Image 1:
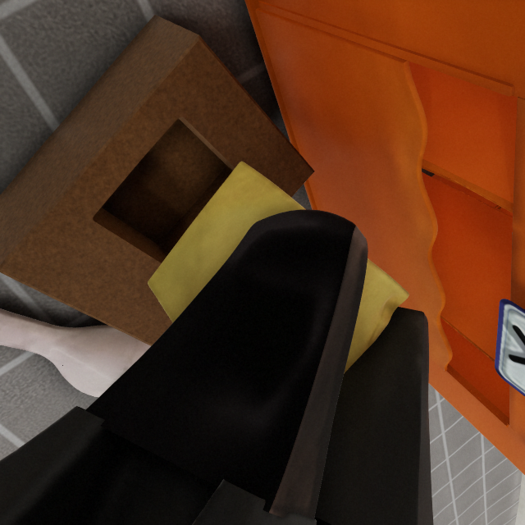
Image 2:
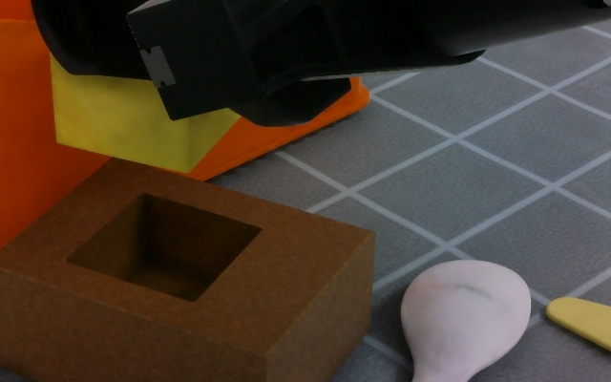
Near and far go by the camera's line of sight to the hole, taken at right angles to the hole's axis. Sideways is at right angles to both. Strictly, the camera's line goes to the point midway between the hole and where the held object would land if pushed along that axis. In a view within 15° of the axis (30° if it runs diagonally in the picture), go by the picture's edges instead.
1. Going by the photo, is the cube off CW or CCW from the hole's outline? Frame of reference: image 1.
It's off 4° CCW.

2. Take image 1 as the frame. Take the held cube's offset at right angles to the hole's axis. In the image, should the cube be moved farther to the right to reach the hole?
No
